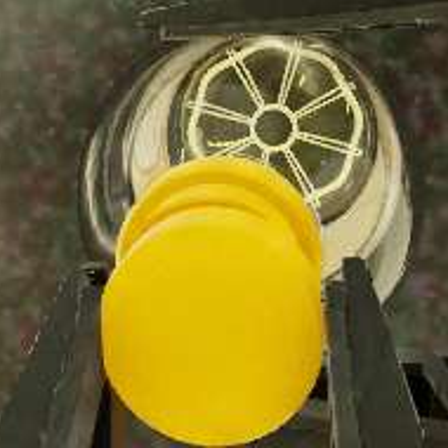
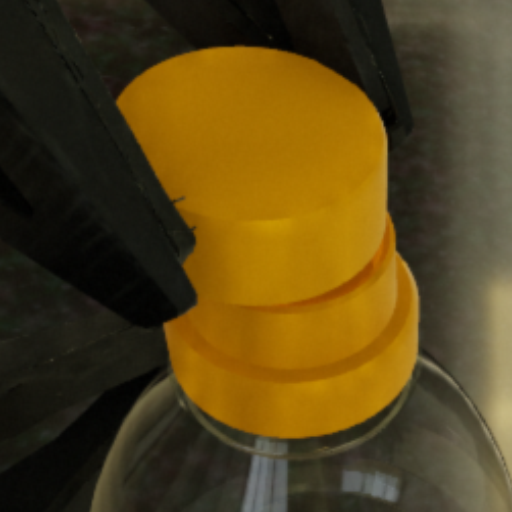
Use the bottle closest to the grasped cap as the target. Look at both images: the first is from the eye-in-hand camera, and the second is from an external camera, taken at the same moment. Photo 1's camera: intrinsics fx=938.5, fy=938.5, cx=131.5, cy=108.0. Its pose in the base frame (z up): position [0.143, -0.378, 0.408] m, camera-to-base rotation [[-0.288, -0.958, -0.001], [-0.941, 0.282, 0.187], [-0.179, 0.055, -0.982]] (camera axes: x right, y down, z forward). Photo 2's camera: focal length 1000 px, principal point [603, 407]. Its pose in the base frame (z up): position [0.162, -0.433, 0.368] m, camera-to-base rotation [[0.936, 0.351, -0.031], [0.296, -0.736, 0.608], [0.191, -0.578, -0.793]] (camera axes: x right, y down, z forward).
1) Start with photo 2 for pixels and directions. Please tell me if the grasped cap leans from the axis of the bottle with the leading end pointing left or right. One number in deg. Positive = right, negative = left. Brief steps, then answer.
Leading end at [259, 212]
10 mm back along its center line: [252, 145]
If it were straight, that would be at [251, 144]
The difference has a component of 1.0 px right
At about 9.68 px/mm, that's 1.0 / 9.68 = 0.1 mm
Its back end leans asin(0.1 / 10) = 1° that way, so its leading end points left
So: -1

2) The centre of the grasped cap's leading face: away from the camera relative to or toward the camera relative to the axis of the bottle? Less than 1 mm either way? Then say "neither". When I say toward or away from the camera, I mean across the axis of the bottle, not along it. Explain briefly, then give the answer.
Photo 2: leading end at [259, 212], bottle at [288, 231]
Photo 1: leading end at [216, 311], bottle at [209, 284]
Let g be the gap along the axis, d the offset away from photo 2's camera, and s the offset to the right in photo 2
s ≈ -3.0 mm
In photo 2 it looks 2.3 mm out along the axis: 0.71 g + 0.71 d + 0.01 s = 2.3
In photo 1 it looks 3.0 mm out along the axis: 0.26 g + 0.91 d - 0.32 s = 3.0
Solving: g = 1.5 mm, d = 1.8 mm
So: away

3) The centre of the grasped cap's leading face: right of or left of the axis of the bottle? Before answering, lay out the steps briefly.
Leading end at [259, 212], bottle at [288, 231]
Gap along the axis ≈ 1.6 mm
Pushed straight on, it lands at [260, 222]
Its miss has a component of 26.9 px left
Scale that way ≈ 8.88 px/mm
Offset = 26.9 / 8.88 = 3.0 mm
So: left
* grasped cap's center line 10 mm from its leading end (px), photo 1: [209, 331]
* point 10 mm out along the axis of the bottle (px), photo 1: [201, 303]
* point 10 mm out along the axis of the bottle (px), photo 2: [282, 166]
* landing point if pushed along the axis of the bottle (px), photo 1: [217, 308]

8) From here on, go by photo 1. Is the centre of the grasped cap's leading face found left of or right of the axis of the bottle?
right
